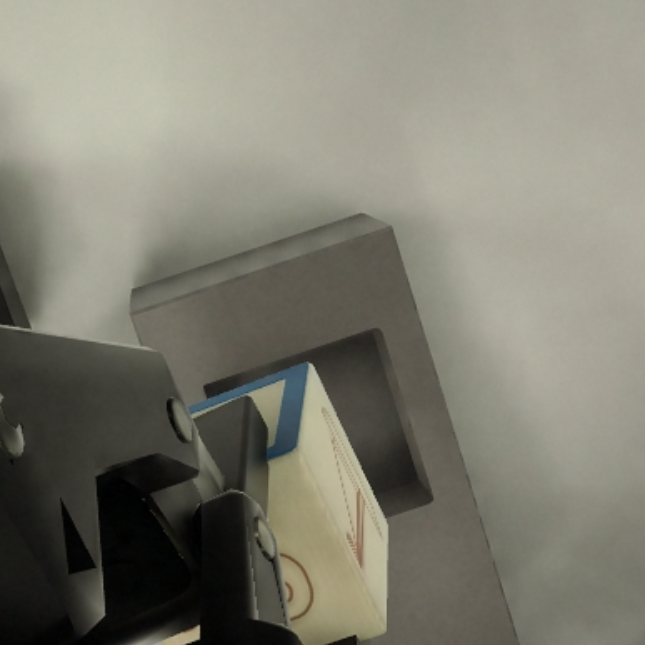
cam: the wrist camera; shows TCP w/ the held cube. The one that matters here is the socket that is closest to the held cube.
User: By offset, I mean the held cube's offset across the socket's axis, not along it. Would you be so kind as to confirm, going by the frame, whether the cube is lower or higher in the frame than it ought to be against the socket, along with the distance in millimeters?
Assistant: Higher, 1 mm
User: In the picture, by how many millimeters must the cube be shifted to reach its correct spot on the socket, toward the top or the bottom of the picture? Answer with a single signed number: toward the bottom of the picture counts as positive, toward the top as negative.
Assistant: +1 mm
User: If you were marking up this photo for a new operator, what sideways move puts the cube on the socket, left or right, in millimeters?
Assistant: Right, 12 mm
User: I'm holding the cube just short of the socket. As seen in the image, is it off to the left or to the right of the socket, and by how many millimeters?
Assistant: To the left, 12 mm
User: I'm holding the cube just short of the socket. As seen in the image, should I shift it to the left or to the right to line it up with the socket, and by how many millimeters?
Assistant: To the right, 12 mm
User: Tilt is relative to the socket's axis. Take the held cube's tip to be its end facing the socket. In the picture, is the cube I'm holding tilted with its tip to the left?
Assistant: No
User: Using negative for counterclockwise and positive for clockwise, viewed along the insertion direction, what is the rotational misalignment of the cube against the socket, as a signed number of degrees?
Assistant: -6°
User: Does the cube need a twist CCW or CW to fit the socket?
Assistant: It needs a 6° twist CW.
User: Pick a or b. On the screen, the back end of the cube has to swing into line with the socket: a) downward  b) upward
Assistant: b
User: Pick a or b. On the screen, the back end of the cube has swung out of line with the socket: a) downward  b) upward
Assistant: a
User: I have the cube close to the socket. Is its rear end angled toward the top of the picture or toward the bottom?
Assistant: Bottom
